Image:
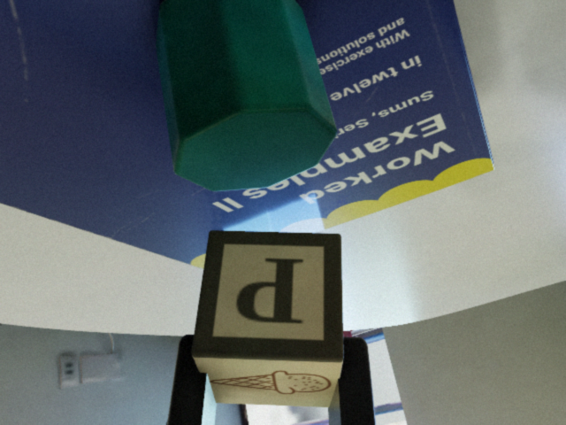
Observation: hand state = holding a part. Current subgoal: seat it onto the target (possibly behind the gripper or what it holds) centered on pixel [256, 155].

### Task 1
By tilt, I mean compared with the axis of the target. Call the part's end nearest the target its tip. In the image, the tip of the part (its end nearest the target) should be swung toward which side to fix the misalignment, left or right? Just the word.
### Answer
left

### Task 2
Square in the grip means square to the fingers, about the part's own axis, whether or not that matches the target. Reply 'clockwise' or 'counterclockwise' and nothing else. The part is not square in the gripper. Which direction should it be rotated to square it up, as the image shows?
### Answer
clockwise

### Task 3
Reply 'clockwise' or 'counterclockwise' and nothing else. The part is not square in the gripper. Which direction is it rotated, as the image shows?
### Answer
counterclockwise

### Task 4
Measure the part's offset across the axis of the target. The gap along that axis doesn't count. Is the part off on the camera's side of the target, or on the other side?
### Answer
the other side

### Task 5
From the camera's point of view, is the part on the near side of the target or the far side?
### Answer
The far side.

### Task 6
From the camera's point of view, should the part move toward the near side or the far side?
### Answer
Toward the near side.

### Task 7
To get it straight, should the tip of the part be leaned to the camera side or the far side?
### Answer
Lean it 14° to the camera side.

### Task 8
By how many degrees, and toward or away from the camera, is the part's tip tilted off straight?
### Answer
14 degrees, away from the camera.

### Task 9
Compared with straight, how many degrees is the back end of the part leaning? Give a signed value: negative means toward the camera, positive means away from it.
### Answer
-14°
